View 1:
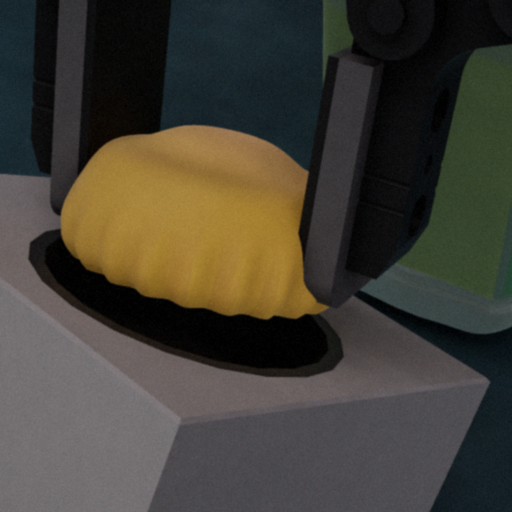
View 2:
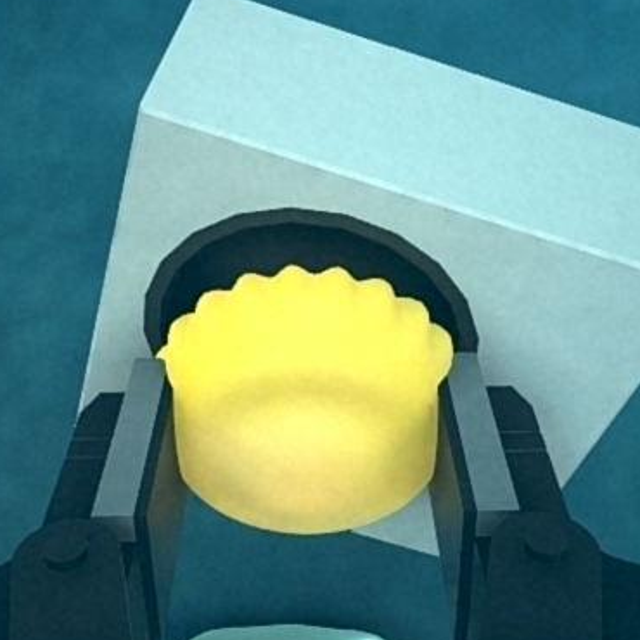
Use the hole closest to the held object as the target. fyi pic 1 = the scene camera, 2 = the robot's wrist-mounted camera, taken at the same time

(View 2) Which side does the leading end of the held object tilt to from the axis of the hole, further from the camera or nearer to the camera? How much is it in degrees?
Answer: further, 1°

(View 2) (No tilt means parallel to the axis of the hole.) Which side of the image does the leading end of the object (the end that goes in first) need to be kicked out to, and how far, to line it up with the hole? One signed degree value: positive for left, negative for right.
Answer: -7°

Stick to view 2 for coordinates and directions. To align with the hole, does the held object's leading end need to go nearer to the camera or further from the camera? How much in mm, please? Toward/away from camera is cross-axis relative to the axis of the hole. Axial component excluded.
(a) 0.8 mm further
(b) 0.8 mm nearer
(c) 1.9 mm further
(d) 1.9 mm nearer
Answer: d

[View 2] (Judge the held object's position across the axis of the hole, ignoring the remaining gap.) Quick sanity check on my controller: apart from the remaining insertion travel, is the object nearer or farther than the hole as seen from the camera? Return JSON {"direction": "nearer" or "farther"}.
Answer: {"direction": "farther"}

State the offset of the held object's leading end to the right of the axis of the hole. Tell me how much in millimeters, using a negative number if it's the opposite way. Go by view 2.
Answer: 0.6

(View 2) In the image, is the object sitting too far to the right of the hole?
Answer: Yes

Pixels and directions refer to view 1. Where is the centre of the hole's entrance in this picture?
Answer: [189, 296]

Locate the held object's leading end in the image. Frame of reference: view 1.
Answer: [200, 273]

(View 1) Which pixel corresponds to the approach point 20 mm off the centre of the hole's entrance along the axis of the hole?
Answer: [230, 180]

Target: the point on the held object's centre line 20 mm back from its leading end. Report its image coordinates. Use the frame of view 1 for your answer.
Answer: [227, 152]

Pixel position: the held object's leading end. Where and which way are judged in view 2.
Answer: [307, 369]

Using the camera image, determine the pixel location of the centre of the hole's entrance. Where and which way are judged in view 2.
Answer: [308, 344]

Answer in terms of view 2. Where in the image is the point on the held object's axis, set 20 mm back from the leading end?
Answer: [306, 470]

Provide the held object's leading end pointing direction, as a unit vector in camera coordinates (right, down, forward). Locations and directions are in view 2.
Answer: [0.00, -0.64, 0.76]

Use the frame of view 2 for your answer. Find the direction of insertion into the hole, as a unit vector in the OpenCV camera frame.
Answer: [0.13, -0.64, 0.76]

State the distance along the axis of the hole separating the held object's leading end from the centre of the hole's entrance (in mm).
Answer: 3.5 mm

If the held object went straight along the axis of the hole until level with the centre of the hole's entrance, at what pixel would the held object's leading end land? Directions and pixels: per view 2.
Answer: [310, 353]

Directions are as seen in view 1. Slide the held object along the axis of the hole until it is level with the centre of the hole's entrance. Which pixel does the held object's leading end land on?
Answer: [193, 293]

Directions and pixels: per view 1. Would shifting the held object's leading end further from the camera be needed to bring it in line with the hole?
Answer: no

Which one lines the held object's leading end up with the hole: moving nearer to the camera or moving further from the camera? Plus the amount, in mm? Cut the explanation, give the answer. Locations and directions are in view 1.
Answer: nearer, 2.0 mm
